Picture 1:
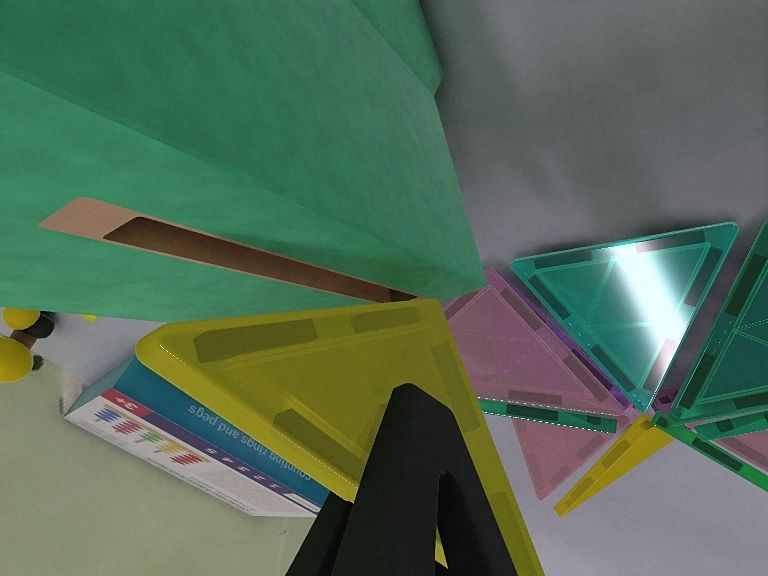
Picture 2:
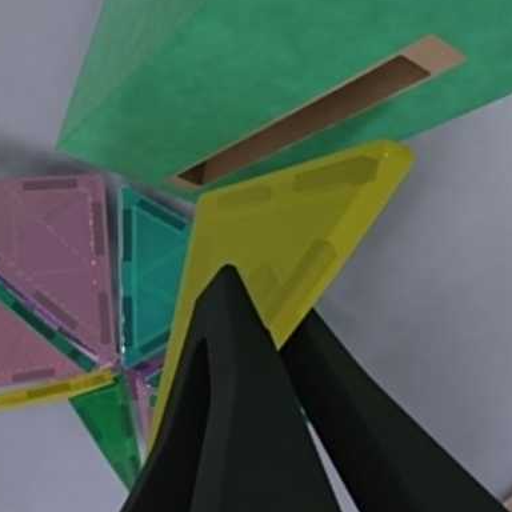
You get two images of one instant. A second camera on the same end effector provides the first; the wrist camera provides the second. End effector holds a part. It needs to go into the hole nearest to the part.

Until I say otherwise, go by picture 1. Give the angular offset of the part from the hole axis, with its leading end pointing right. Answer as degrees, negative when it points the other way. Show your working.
Leading end at [335, 311]
20 mm back along its center line: [373, 423]
If it were straight, that would be at [357, 428]
The difference has a component of 16.7 px right
At about 6.11 px/mm, that's 16.7 / 6.11 = 2.7 mm
Its rear end leans asin(2.7 / 20) = 8° that way, so its leading end points left
=> -8
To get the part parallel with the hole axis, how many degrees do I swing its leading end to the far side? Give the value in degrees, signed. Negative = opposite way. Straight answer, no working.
4
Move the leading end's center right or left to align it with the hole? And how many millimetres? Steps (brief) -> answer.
Leading end at [335, 311], hole at [312, 277]
Gap along the axis ≈ 7.1 mm
Pushed straight in, it lands at [327, 273]
Its miss has a component of 15.8 px right
Scale that way ≈ 5.67 px/mm
Offset = 15.8 / 5.67 = 2.8 mm
=> 2.8 mm left
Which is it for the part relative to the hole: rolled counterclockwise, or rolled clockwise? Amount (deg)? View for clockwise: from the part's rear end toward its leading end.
5° counterclockwise
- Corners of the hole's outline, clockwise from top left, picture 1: [100, 238], [138, 215], [418, 296], [393, 305]
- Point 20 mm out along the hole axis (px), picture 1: [333, 388]
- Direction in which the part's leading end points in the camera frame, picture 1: [-0.34, -0.92, 0.18]
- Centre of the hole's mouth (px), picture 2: [277, 136]
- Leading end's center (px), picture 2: [280, 176]
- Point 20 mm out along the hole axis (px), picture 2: [261, 234]
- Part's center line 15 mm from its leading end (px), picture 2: [267, 253]
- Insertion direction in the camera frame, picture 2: [0.19, -0.87, 0.45]
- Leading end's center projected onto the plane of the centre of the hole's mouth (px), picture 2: [285, 143]
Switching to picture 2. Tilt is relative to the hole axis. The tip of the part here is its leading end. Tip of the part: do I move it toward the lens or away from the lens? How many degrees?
Away from the lens, 9°
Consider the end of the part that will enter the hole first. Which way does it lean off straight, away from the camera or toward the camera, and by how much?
Toward the camera, 9°
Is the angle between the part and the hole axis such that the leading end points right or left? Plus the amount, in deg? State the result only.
1° right
